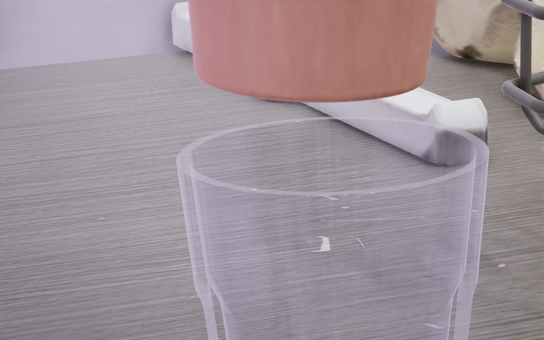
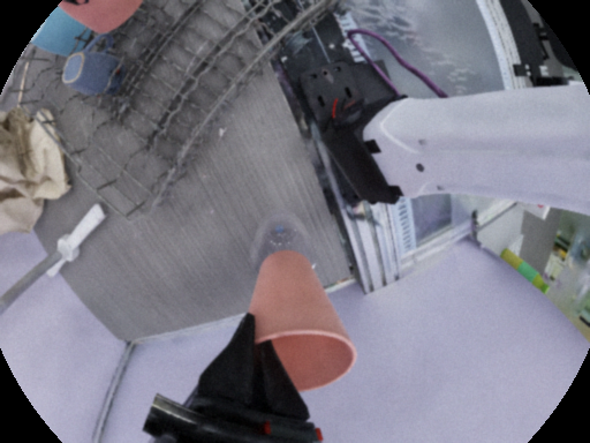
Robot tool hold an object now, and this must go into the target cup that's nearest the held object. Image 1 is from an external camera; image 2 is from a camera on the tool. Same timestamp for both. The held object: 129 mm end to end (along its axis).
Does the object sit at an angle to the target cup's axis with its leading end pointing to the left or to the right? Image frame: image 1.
left
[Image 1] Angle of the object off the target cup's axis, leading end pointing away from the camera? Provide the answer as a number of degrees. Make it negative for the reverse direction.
0
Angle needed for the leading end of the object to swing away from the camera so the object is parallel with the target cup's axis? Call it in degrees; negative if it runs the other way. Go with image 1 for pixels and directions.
0
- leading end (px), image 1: (310, 81)
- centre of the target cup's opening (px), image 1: (332, 152)
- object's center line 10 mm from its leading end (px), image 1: (311, 43)
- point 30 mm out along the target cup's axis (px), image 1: (328, 42)
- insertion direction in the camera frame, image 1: [0.04, 0.96, 0.26]
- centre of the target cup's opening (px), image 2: (283, 258)
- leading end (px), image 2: (285, 271)
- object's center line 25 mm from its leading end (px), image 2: (287, 284)
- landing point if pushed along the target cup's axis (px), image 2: (284, 262)
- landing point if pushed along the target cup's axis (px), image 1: (312, 154)
